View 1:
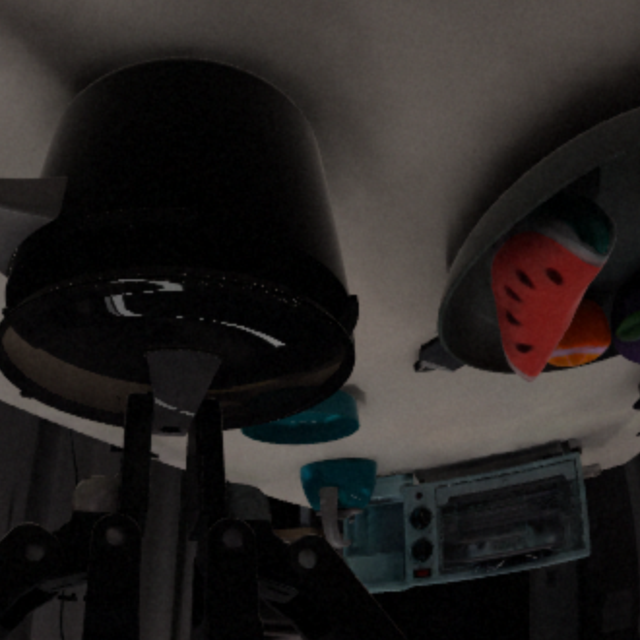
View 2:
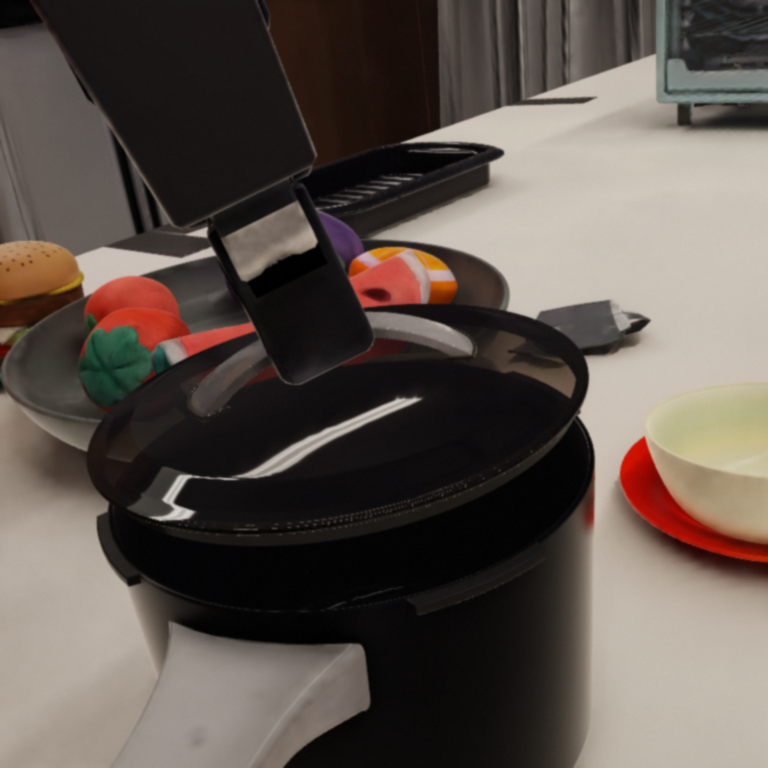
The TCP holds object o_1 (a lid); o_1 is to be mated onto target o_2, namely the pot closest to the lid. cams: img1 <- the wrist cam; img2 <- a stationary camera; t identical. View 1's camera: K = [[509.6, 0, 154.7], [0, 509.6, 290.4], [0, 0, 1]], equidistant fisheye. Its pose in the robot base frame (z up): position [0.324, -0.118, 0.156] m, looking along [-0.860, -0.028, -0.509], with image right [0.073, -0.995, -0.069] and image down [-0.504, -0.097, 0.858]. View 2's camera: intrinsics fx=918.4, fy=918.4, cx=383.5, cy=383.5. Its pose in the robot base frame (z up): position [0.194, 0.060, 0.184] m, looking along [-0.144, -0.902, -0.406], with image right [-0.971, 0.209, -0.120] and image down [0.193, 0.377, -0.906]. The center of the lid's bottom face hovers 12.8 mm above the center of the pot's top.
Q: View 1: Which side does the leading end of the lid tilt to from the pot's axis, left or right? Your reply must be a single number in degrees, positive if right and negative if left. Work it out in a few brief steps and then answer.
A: Leading end at (172, 365)
20 mm back along its center line: (170, 425)
If it were straight, that would be at (169, 426)
The difference has a component of 1.3 px right
At about 3.33 px/mm, that's 1.3 / 3.33 = 0.4 mm
Its back end leans asin(0.4 / 20) = 1° that way, so its leading end points left
=> -1
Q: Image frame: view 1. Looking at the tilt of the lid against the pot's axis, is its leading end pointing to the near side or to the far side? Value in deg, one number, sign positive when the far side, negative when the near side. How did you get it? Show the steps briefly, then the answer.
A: Leading end at (172, 365)
20 mm back along its center line: (170, 425)
If it were straight, that would be at (169, 426)
The difference has a component of 0.6 px to the near side
At about 0.88 px/mm, that's 0.6 / 0.88 = 0.7 mm
Its back end leans asin(0.7 / 20) = 2° that way, so its leading end points to the far side
=> 2
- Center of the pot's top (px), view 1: (176, 329)
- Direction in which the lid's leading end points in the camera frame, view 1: [0.05, -0.84, 0.54]
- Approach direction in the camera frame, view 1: [0.07, -0.86, 0.51]
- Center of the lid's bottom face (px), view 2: (339, 410)
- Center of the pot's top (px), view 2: (348, 457)
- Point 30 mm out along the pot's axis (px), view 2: (330, 339)
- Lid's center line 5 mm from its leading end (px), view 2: (336, 390)
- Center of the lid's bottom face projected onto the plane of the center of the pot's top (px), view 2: (347, 458)
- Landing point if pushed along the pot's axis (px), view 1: (175, 329)
